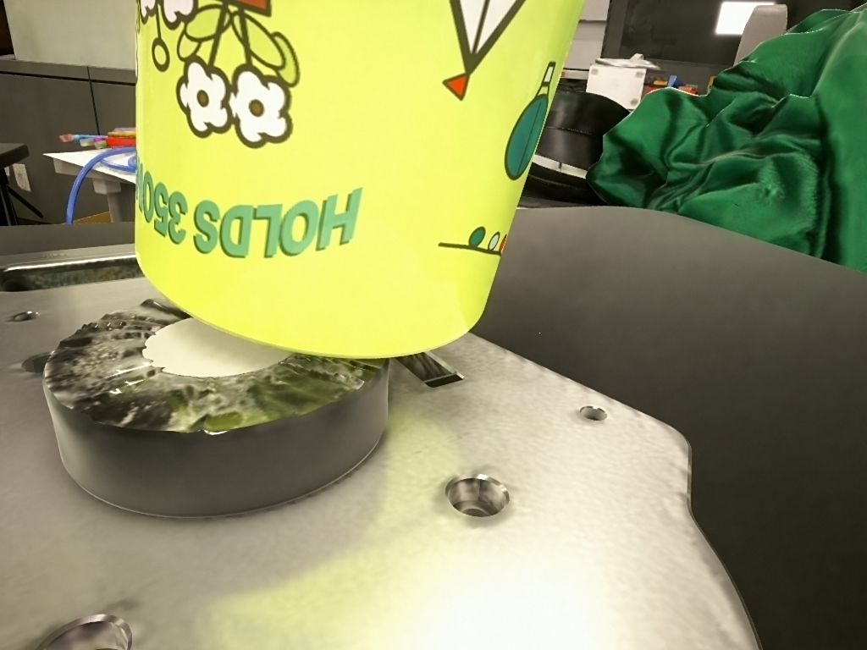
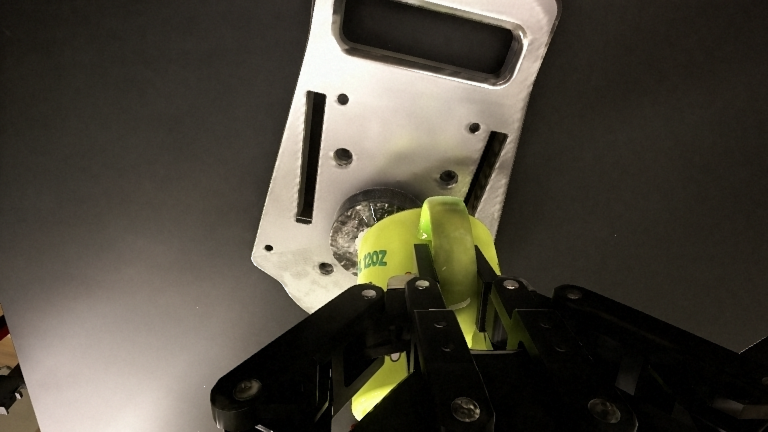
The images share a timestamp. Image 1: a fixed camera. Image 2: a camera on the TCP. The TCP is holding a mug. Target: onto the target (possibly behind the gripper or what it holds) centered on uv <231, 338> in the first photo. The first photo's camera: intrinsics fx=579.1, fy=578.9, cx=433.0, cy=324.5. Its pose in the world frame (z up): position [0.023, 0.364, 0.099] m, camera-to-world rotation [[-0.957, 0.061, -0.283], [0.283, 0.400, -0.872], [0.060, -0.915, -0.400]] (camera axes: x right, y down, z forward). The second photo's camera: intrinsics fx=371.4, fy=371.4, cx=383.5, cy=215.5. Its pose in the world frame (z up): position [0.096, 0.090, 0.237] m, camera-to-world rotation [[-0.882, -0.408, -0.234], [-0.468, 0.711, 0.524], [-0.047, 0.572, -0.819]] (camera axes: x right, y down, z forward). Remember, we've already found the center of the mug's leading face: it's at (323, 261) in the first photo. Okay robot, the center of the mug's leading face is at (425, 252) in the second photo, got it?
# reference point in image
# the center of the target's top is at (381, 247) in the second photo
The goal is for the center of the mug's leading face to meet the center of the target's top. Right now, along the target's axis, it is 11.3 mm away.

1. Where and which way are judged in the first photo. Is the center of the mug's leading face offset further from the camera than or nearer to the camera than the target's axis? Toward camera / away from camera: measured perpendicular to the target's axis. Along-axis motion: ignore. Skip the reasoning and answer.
further
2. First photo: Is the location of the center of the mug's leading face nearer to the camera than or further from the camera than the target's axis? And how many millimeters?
20.0 mm further
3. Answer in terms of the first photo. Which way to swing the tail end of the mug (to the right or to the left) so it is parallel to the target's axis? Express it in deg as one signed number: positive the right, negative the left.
-9
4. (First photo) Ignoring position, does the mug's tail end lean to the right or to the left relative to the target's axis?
right
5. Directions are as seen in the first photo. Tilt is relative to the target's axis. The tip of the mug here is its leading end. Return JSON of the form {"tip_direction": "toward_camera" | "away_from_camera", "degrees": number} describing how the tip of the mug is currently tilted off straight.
{"tip_direction": "away_from_camera", "degrees": 10}
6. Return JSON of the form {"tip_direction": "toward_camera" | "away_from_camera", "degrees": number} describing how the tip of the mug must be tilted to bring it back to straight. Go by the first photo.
{"tip_direction": "toward_camera", "degrees": 10}
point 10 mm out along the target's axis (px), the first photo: (227, 297)
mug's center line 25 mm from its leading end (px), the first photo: (339, 166)
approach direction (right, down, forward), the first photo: [-0.06, 0.91, 0.40]
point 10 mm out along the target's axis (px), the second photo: (380, 256)
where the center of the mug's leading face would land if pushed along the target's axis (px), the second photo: (424, 241)
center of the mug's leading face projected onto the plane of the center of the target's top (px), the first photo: (323, 302)
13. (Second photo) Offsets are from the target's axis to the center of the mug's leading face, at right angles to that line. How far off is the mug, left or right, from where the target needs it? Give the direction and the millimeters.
29.3 mm right
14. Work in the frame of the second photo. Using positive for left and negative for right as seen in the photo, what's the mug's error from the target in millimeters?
-29.3 mm
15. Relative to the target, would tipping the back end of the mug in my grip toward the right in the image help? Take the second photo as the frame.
No
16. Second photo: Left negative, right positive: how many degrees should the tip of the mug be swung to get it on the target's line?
3°
